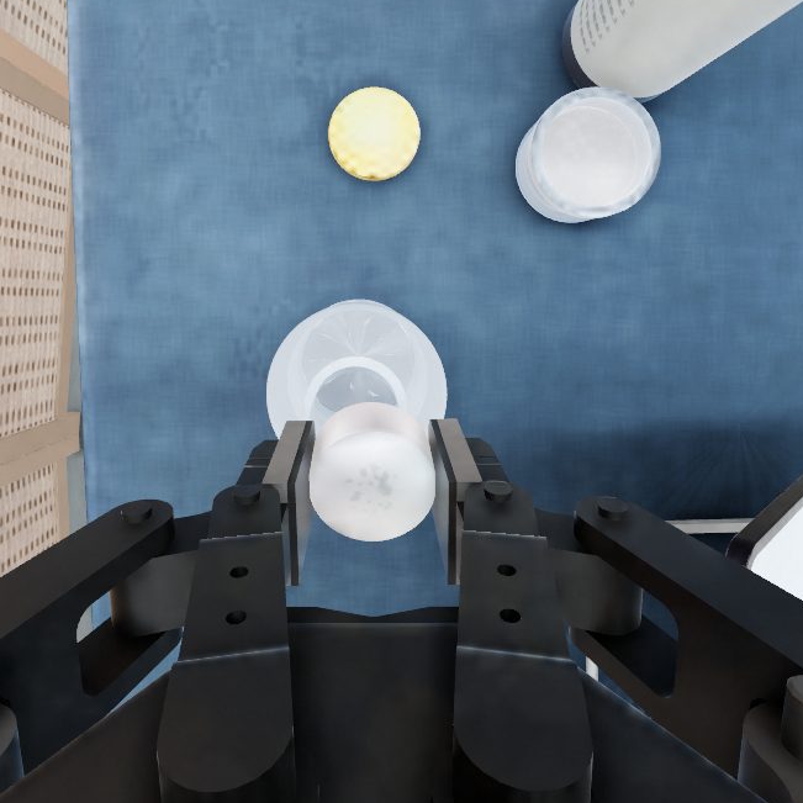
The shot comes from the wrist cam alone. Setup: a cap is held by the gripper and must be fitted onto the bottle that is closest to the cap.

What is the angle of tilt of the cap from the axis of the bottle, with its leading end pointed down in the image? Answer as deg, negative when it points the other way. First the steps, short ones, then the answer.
Leading end at x=371, y=455
10 mm back along its center line: x=372, y=477
If it were straight, that would be at x=372, y=466
The difference has a component of 10.8 px down in the image
At about 4.15 px/mm, that's 10.8 / 4.15 = 2.6 mm
Its back end leans asin(2.6 / 10) = 15° that way, so its leading end points up in the image
Final answer: -15
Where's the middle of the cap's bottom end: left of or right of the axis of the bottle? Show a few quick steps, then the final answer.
Leading end at x=371, y=455, bottle at x=355, y=408
Gap along the axis ≈ 26.4 mm
Pushed straight on, it lands at x=370, y=431
Its miss has a component of 14.8 px right
Scale that way ≈ 3.35 px/mm
Offset = 14.8 / 3.35 = 4.4 mm
Final answer: right
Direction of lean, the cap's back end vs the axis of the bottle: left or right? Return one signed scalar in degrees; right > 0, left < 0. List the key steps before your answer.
Leading end at x=371, y=455
10 mm back along its center line: x=372, y=477
If it were straight, that would be at x=372, y=466
The difference has a component of 0.1 px left
At about 4.18 px/mm, that's 0.1 / 4.18 = 0.0 mm
Its back end leans asin(0.0 / 10) = 0° that way
Final answer: 0
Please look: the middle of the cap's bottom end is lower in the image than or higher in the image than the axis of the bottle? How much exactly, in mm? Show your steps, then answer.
Leading end at x=371, y=455, bottle at x=355, y=408
Gap along the axis ≈ 26.4 mm
Pushed straight on, it lands at x=370, y=431
Its miss has a component of 23.3 px down in the image
Scale that way ≈ 3.34 px/mm
Offset = 23.3 / 3.34 = 7.0 mm
Final answer: lower, 7.0 mm
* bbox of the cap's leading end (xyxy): [312, 401, 430, 506]
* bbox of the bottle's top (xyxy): [303, 356, 407, 460]
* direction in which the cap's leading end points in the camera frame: [0.01, -0.28, 0.96]
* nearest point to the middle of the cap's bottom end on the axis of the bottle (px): x=354, y=428
